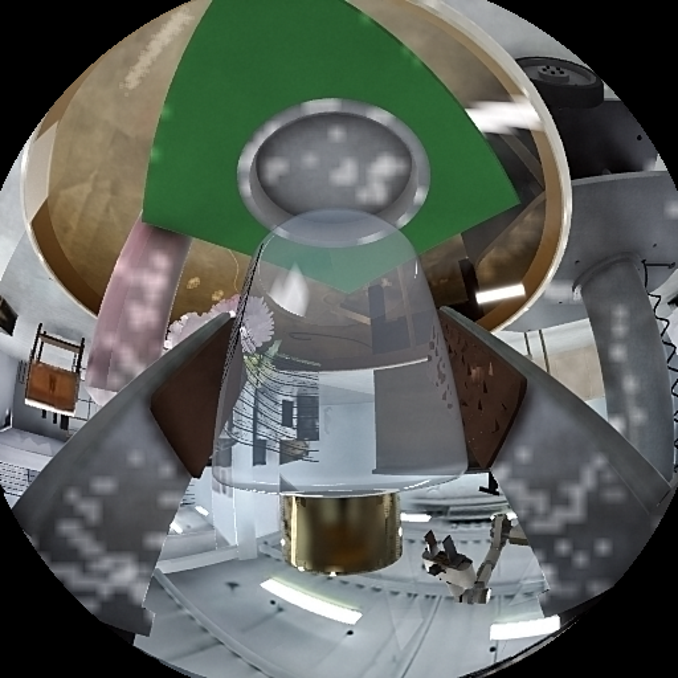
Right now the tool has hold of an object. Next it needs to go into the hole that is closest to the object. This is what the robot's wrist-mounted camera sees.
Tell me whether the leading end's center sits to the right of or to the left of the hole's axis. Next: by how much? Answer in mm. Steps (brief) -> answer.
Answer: Leading end at (335, 278), hole at (333, 188)
Gap along the axis ≈ 30.8 mm
Pushed straight in, it lands at (335, 223)
Its miss has a component of 1.7 px right
Scale that way ≈ 2.35 px/mm
Offset = 1.7 / 2.35 = 0.7 mm
So: right, 0.7 mm
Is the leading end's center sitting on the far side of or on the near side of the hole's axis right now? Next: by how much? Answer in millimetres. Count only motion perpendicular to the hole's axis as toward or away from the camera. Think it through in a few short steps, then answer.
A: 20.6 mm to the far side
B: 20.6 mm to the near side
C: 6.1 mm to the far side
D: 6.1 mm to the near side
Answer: Leading end at (335, 278), hole at (333, 188)
Gap along the axis ≈ 30.8 mm
Pushed straight in, it lands at (335, 223)
Its miss has a component of 34.8 px to the far side
Scale that way ≈ 1.69 px/mm
Offset = 34.8 / 1.69 = 20.6 mm
So: A
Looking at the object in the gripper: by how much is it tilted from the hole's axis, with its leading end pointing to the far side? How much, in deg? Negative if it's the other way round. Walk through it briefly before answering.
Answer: If it were straight, the object would be seen about 57° from end-on
It's seen about 45° from end-on
Its tail end leans 57 - 45 = 12° to the near side, so its leading end points to the far side
So: 12
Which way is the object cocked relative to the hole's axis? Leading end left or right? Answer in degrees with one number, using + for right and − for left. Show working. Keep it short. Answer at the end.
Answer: Leading end at (335, 278)
50 mm back along its center line: (338, 404)
If it were straight, that would be at (335, 409)
The difference has a component of 2.1 px right
At about 3.23 px/mm, that's 2.1 / 3.23 = 0.7 mm
Its tail end leans asin(0.7 / 50) = 1° that way, so its leading end points left
So: -1
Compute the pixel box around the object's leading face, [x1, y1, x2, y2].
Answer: [253, 206, 416, 324]
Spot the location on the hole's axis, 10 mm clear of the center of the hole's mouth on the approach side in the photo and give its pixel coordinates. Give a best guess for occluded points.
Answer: (333, 203)
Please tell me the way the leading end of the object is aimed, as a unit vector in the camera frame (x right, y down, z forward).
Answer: [-0.03, -0.86, 0.52]
